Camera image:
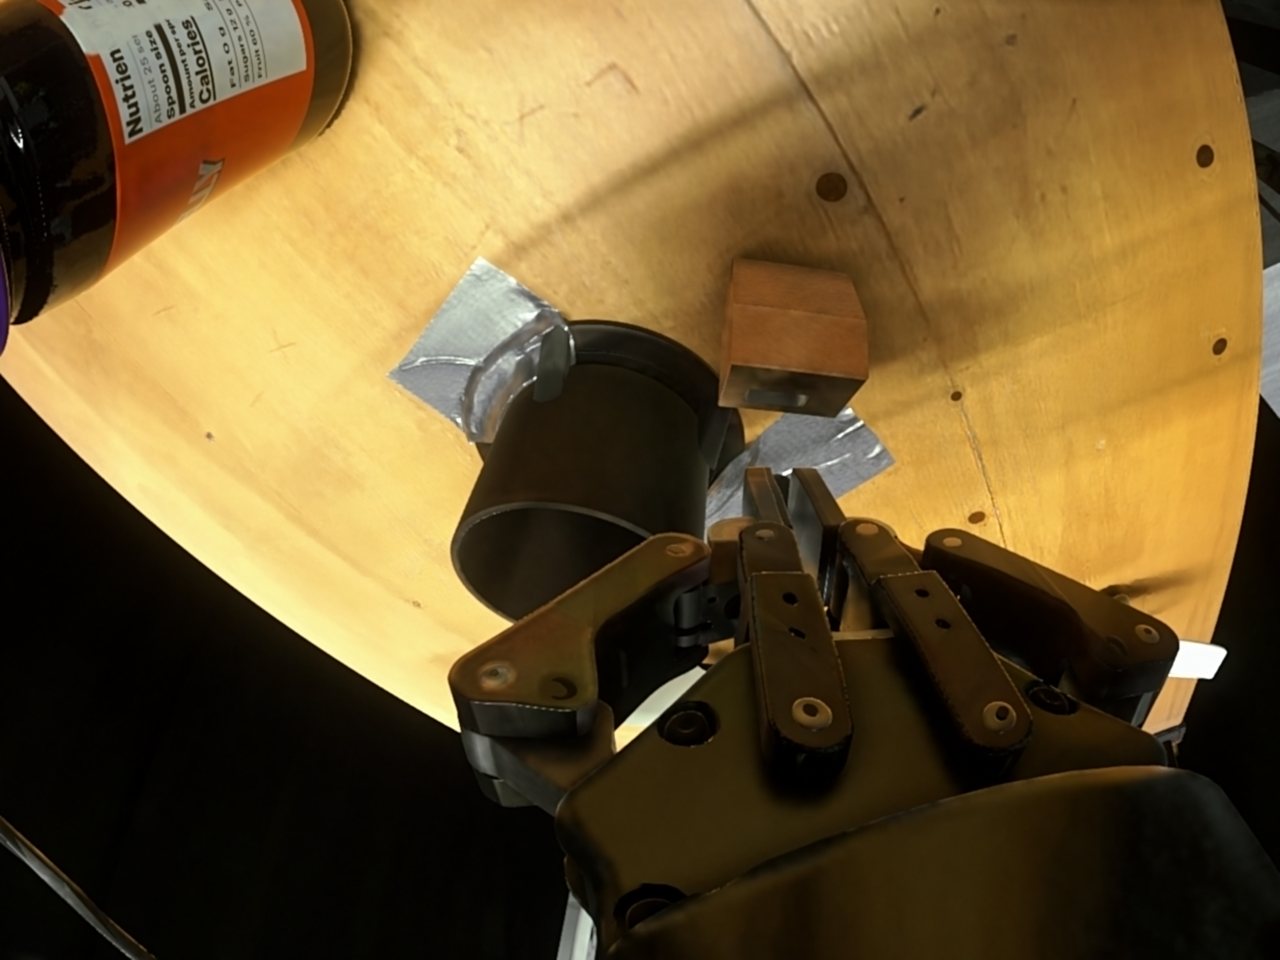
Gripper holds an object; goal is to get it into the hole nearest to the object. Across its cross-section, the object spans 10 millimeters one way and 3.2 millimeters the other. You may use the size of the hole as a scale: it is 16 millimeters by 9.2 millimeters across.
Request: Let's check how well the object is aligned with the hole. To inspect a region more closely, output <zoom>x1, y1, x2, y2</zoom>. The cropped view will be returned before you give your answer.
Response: <zoom>730, 370, 870, 510</zoom>
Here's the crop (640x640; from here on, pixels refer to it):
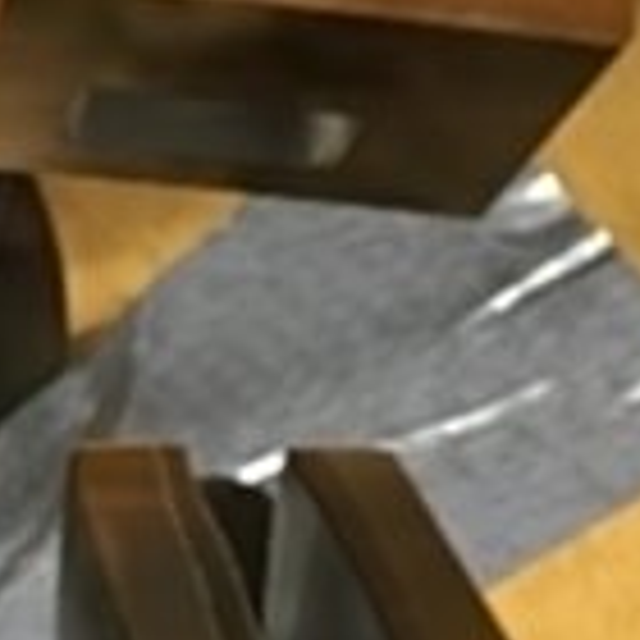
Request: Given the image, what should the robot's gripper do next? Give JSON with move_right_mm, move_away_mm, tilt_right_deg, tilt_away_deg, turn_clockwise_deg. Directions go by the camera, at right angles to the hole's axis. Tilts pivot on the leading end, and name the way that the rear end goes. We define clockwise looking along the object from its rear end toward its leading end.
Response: {"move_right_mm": -0.9, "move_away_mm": -11.6, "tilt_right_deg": -5, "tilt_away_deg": 1, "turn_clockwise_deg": 12}
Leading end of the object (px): [208, 480]
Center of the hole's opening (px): [207, 130]
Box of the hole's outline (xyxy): [69, 88, 349, 169]
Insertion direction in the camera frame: [0.10, -0.97, 0.23]
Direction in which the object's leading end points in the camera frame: [0.01, -0.96, 0.27]
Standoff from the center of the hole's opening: 19.2 mm
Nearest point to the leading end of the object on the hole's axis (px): [196, 430]
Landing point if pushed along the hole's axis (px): [219, 196]
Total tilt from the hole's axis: 5 degrees
